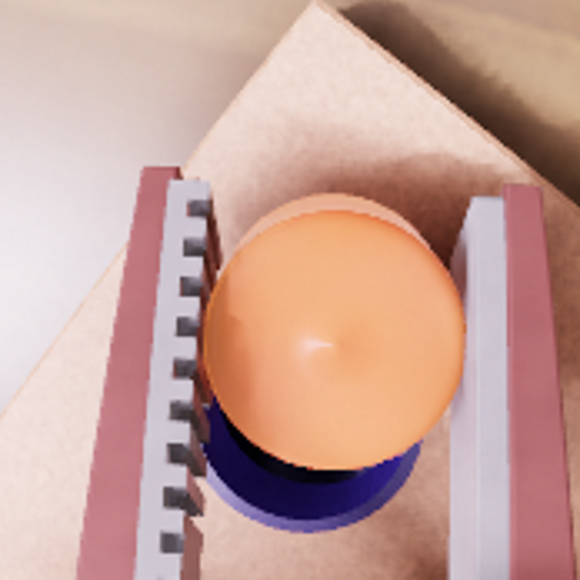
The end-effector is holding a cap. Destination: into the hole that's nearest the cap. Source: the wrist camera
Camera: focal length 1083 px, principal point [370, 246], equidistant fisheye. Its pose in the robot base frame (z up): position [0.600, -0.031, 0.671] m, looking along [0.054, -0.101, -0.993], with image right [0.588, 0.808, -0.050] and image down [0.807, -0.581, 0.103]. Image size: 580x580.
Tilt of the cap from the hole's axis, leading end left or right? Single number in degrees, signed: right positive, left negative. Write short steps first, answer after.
Leading end at [332, 306]
20 mm back along its center line: [334, 336]
If it were straight, that would be at [316, 336]
The difference has a component of 18.3 px right
At about 9.64 px/mm, that's 18.3 / 9.64 = 1.9 mm
Its tail end leans asin(1.9 / 20) = 5° that way, so its leading end points left
Answer: -5

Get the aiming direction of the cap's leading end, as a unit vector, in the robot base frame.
[-0.06, -0.08, -1.00]

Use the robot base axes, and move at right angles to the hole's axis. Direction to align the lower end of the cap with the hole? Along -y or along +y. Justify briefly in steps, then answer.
Move right ≈ -4.5 mm, along [0.59, 0.81, 0.00]
Move toward the bottom of the picture ≈ 15.6 mm, along [0.81, -0.59, 0.00]
y: -4.5 × 0.81 + 15.6 × -0.59 = -12.8 mm
Answer: -y

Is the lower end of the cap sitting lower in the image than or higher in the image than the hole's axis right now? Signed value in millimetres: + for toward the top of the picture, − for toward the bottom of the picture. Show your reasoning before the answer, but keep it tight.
Leading end at [332, 306], hole at [302, 419]
Gap along the axis ≈ 5.0 mm
Pushed straight in, it lands at [336, 300]
Its miss has a component of 119.8 px toward the top of the picture
Scale that way ≈ 7.67 px/mm
Offset = 119.8 / 7.67 = 15.6 mm
Answer: +15.6

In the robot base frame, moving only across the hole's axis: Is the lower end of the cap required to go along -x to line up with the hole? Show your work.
Move right ≈ -4.5 mm, along [0.59, 0.81, 0.00]
Move toward the bottom of the picture ≈ 15.6 mm, along [0.81, -0.59, 0.00]
x: -4.5 × 0.59 + 15.6 × 0.81 = 10.0 mm
Answer: no

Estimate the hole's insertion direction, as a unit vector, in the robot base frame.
[0.00, 0.00, -1.00]

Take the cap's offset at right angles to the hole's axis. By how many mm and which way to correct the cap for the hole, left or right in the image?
4.5 mm left

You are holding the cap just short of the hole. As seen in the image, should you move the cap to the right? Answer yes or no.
No

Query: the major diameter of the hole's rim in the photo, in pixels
216

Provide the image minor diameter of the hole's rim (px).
205

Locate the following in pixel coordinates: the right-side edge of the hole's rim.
[410, 420]

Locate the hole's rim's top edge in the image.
[300, 312]

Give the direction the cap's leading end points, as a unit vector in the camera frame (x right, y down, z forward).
[-0.04, -0.10, 0.99]

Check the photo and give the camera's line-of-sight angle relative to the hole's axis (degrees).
16

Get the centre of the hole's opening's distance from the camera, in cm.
14.0 cm

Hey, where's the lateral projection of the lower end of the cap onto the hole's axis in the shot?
[297, 429]
